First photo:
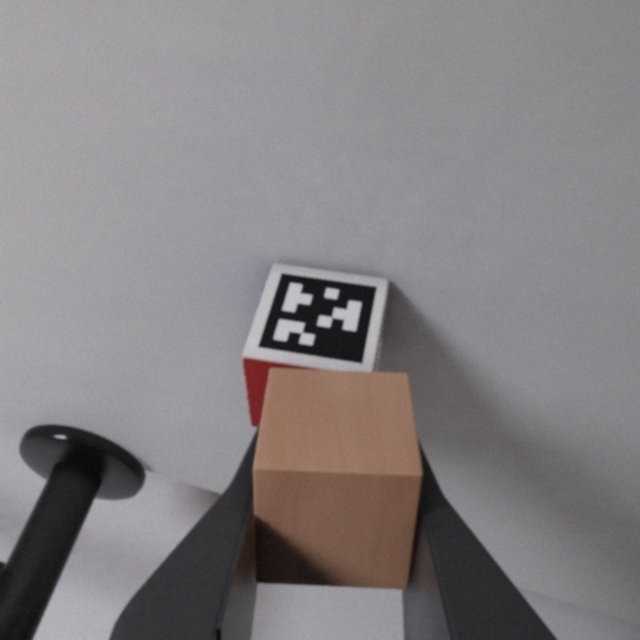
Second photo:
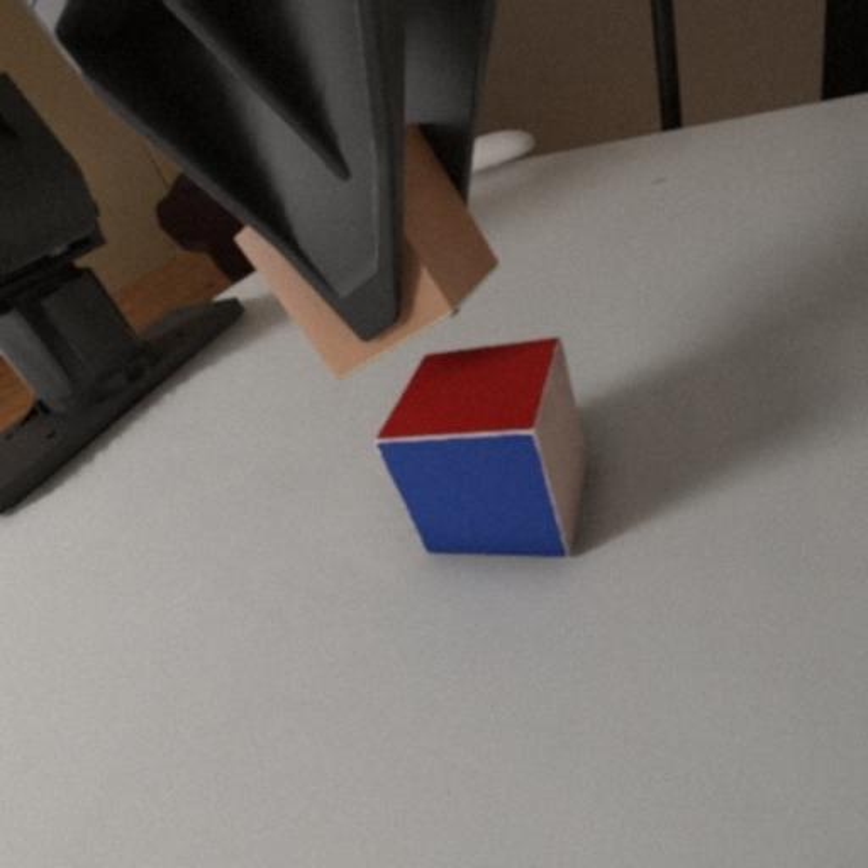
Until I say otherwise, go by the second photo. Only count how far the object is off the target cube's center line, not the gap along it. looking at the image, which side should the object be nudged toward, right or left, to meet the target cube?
right

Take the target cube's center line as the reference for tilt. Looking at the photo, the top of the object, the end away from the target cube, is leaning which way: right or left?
left

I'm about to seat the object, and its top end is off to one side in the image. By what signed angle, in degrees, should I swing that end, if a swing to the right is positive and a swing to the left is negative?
14°

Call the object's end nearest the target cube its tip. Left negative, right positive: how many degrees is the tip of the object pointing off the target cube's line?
14°

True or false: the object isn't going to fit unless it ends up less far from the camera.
True

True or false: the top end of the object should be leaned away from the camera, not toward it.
False

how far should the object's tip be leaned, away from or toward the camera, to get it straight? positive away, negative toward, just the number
+17°

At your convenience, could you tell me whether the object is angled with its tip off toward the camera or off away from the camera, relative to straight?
Toward
